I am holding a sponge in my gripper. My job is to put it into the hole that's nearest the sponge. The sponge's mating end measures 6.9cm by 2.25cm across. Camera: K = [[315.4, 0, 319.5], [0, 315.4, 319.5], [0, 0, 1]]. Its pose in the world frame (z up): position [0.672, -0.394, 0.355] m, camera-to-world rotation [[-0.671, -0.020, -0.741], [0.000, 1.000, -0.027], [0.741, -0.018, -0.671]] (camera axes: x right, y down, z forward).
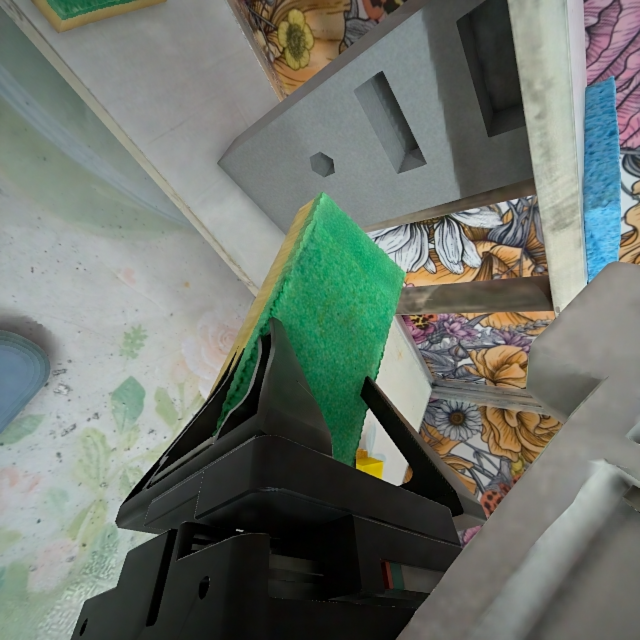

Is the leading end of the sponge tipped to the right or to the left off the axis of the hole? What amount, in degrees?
Left, 1°

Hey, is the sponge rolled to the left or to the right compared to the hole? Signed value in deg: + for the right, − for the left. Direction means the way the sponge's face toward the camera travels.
-9

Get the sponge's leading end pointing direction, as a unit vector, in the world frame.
[-0.50, -0.87, -0.01]

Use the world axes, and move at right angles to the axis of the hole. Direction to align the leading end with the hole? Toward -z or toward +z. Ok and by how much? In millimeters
-z, 10.2 mm

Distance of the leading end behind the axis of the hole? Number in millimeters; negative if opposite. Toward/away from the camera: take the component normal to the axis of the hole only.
-8.7

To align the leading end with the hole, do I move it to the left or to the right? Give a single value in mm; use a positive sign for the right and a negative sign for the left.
-5.7

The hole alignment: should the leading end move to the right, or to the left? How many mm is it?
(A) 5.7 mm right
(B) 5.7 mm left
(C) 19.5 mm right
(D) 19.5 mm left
B

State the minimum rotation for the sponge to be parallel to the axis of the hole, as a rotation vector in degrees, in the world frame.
[0, 0, -1]

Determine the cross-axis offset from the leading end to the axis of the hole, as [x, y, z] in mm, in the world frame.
[-1.4, 0.9, -10.2]

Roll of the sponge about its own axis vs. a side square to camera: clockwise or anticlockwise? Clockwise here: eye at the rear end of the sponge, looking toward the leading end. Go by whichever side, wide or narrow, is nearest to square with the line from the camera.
Clockwise

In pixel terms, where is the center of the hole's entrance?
(391, 129)

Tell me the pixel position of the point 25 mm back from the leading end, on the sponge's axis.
(341, 277)

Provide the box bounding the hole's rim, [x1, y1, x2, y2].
[350, 69, 427, 175]

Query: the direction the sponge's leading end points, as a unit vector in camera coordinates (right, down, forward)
[0.33, -0.86, 0.40]

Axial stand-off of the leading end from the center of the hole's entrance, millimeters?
112.5 mm

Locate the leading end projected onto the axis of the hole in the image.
(342, 246)

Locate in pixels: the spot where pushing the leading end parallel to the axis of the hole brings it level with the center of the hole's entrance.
(403, 121)

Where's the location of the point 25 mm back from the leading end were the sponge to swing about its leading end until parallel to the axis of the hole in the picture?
(340, 277)
